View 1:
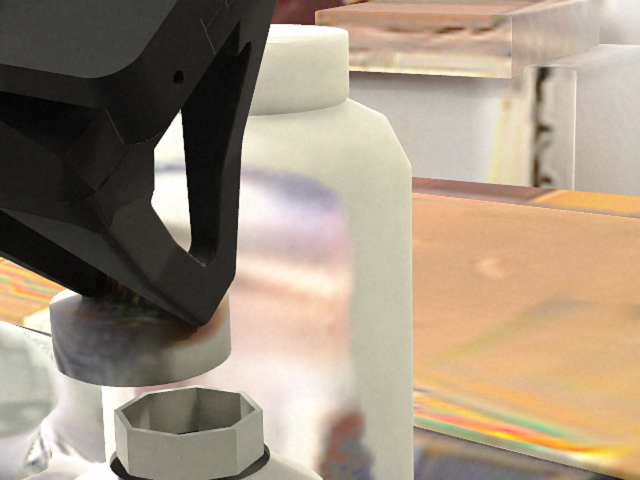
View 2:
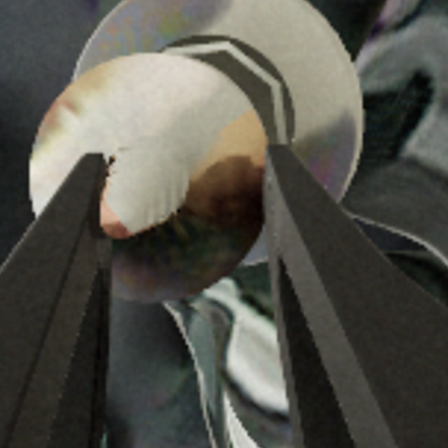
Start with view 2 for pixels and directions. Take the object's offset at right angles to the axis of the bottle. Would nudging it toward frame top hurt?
No
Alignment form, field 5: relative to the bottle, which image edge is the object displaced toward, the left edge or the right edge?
Left edge
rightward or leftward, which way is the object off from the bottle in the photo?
leftward
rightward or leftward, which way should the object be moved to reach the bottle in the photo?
rightward
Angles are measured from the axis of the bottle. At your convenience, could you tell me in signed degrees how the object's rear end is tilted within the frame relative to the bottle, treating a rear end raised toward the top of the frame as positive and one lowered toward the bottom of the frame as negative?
-2°
